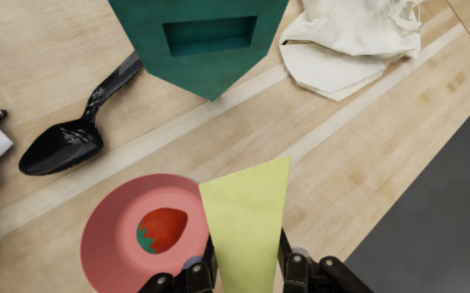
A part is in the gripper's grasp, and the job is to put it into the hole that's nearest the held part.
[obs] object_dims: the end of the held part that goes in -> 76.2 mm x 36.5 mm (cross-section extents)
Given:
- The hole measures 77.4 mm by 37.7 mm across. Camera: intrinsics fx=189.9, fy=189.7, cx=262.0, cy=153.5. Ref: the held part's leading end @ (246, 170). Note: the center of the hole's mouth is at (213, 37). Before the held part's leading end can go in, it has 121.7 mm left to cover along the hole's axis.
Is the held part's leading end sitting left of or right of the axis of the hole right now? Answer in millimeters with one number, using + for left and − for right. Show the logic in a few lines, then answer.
Leading end at (246, 170), hole at (213, 37)
Gap along the axis ≈ 121.7 mm
Pushed straight in, it lands at (203, 46)
Its miss has a component of 11.9 px left
Scale that way ≈ 1.1 px/mm
Offset = 11.9 / 1.1 = 10.8 mm
So: 10.8

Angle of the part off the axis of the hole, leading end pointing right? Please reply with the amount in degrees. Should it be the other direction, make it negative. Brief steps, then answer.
Leading end at (246, 170)
50 mm back along its center line: (265, 227)
If it were straight, that would be at (265, 226)
The difference has a component of 0.7 px left
At about 1.2 px/mm, that's 0.7 / 1.2 = 0.6 mm
Its tail end leans asin(0.6 / 50) = 1° that way, so its leading end points right
So: 1

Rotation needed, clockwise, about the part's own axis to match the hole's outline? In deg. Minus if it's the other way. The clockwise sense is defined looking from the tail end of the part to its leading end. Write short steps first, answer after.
Across its leading end, its midline runs from (203, 184) to (286, 157)
Matched to the hole, that would run from (202, 184) to (284, 158)
So it's rolled about 11° counterclockwise
So: 11

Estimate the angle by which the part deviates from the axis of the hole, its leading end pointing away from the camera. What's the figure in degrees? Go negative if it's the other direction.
3

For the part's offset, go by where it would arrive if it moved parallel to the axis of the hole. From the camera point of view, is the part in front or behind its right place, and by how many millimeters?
Behind, 7.6 mm

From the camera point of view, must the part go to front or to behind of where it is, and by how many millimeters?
To front, 7.6 mm

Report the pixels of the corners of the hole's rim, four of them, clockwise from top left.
(161, 23), (258, 15), (249, 46), (171, 57)

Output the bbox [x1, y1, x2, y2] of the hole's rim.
[161, 15, 258, 57]

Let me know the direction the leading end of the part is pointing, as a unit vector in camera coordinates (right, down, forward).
[-0.32, -0.94, 0.13]

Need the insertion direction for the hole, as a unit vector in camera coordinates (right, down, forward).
[-0.33, -0.94, 0.09]

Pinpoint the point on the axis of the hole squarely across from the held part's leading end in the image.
(258, 166)
